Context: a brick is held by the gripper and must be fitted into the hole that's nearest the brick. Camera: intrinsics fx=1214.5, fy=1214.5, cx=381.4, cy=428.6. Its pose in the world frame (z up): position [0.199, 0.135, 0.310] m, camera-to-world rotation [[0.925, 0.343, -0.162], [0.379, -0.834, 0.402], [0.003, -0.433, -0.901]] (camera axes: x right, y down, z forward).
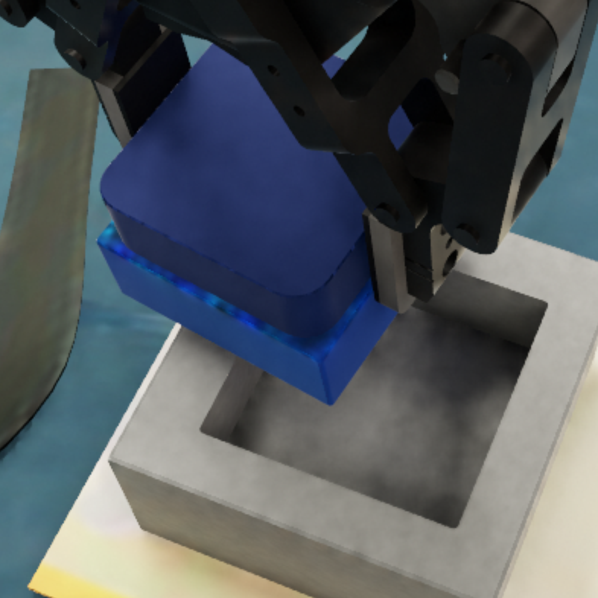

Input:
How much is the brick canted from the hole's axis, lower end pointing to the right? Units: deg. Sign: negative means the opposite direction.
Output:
4
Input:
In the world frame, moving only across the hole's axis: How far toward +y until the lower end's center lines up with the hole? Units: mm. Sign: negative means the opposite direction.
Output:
-18.8
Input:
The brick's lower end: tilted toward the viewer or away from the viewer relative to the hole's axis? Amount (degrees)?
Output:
Away, 1°
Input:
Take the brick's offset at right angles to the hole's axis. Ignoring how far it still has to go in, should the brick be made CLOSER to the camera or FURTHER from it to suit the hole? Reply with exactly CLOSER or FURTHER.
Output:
CLOSER
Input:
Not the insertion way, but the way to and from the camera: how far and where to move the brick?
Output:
30.2 mm closer to the camera
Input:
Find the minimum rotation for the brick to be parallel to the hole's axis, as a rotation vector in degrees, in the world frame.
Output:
[-2, 4, 0]
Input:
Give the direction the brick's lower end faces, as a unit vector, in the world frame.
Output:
[0.06, 0.04, -1.00]
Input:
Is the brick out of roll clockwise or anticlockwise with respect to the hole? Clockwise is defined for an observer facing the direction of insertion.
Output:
Clockwise
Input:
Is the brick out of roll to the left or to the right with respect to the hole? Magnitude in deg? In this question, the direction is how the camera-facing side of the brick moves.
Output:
Left, 10°
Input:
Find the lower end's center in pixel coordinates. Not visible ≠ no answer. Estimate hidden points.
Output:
[295, 253]
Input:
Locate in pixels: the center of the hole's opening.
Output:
[378, 365]
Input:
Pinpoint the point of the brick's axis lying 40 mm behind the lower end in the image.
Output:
[271, 153]
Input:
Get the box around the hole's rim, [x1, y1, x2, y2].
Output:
[197, 220, 549, 530]
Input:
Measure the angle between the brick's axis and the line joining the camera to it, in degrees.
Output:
34°
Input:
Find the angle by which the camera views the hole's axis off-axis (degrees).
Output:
29°
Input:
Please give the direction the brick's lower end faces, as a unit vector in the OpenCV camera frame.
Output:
[0.07, 0.42, 0.91]
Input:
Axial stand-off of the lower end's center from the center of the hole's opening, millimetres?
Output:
5.7 mm
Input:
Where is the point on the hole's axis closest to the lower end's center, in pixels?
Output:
[378, 354]
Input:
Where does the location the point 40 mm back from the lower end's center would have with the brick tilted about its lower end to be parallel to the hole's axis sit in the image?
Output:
[284, 150]
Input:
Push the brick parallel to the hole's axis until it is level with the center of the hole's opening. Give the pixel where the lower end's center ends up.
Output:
[297, 265]
